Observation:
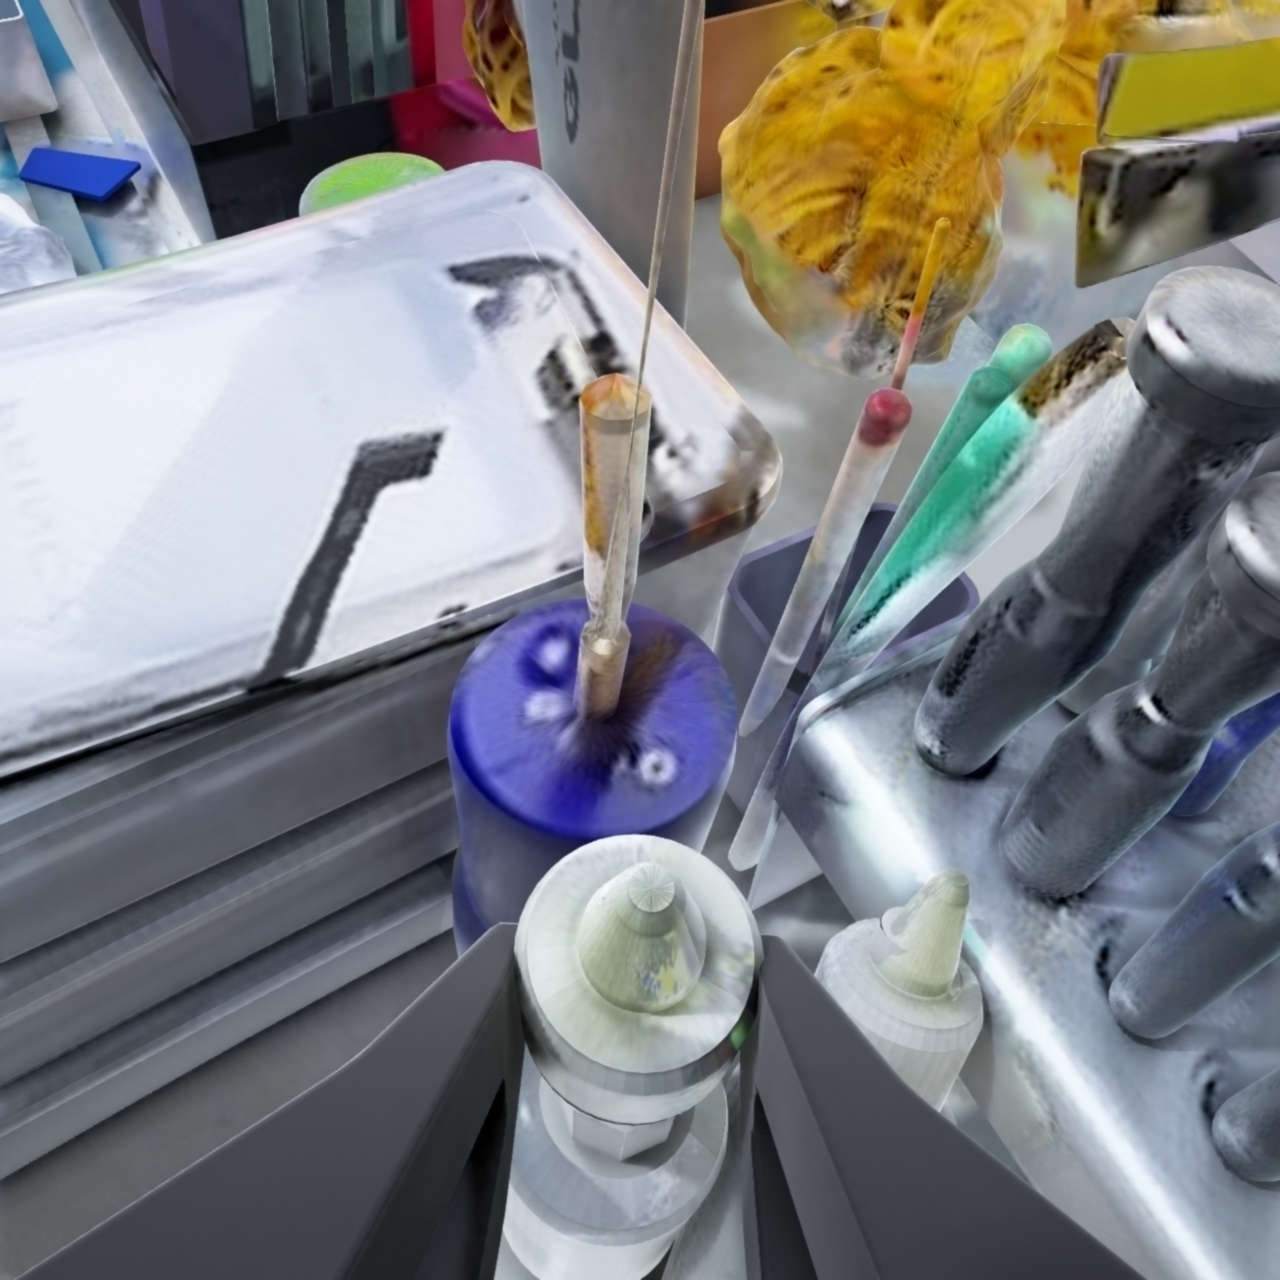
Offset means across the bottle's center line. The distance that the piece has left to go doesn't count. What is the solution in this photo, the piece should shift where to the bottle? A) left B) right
B
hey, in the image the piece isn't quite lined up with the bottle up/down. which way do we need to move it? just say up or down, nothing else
up
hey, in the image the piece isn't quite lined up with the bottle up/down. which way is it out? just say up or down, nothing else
down
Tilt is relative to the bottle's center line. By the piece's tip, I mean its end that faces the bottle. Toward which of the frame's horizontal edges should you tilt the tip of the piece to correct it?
Toward the bottom edge
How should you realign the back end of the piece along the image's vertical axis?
Tilt it up
